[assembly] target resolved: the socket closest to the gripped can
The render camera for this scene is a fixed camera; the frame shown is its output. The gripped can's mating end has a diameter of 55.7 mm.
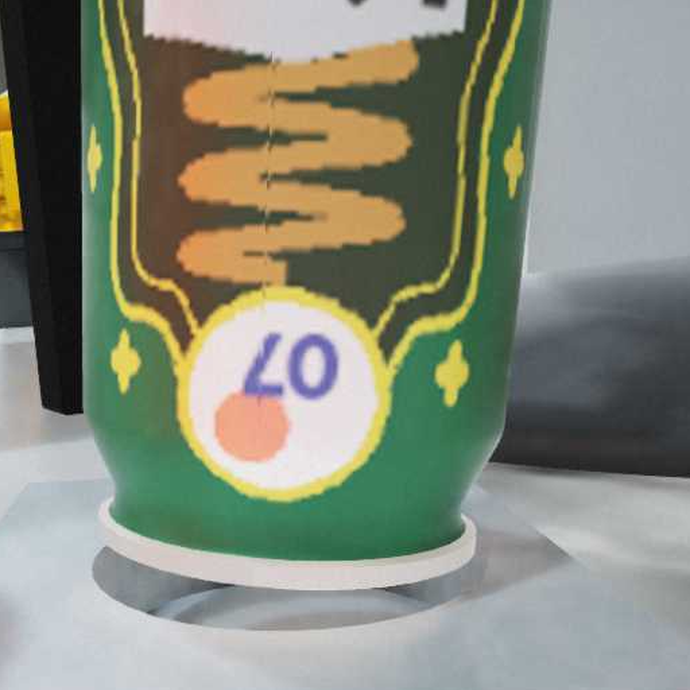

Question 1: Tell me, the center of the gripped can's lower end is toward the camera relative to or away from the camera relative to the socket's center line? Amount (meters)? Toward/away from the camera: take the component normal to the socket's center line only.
toward, 0.0026 m
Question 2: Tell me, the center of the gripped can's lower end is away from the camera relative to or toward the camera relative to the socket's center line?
toward
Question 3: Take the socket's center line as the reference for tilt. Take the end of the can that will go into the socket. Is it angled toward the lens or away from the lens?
Toward the lens
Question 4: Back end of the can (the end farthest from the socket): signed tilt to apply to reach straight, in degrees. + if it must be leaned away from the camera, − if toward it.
-3°
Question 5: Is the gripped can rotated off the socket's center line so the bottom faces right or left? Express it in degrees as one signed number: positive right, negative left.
-5
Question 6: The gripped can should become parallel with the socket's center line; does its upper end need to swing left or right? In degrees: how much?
left, 5 degrees
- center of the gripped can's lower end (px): [282, 531]
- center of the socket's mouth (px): [285, 551]
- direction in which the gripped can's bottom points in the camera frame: [-0.03, 0.97, 0.24]
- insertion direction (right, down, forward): [0.06, 0.96, 0.28]
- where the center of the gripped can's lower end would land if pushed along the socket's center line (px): [283, 557]
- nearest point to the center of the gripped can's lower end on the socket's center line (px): [284, 526]
